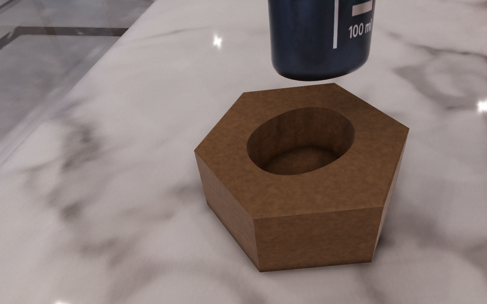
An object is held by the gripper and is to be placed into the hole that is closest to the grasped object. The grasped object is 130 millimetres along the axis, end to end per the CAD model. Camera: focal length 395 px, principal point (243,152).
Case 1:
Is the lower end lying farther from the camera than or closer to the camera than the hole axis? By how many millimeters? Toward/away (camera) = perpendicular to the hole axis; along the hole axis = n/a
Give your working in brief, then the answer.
Lower end at (319,67), hole at (300,138)
Gap along the axis ≈ 20.0 mm
Pushed straight in, it lands at (317,110)
Its miss has a component of 27.9 px farther from the camera
Scale that way ≈ 1.6 px/mm
Offset = 27.9 / 1.6 = 17.4 mm
=> farther, 17.4 mm
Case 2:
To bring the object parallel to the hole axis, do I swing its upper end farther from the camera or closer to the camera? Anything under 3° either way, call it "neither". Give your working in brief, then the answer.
Lower end at (319,67)
20 mm back along its center line: (322,12)
If it were straight, that would be at (321,15)
The difference has a component of 4.5 px farther from the camera
At about 1.25 px/mm, that's 4.5 / 1.25 = 3.6 mm
Its upper end leans asin(3.6 / 20) = 10° that way, so its lower end points closer to the camera
=> closer
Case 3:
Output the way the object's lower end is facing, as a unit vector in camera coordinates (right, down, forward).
[0.05, 0.84, 0.53]
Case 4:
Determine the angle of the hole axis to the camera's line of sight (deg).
49°
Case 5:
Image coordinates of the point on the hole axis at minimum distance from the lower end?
(300,94)
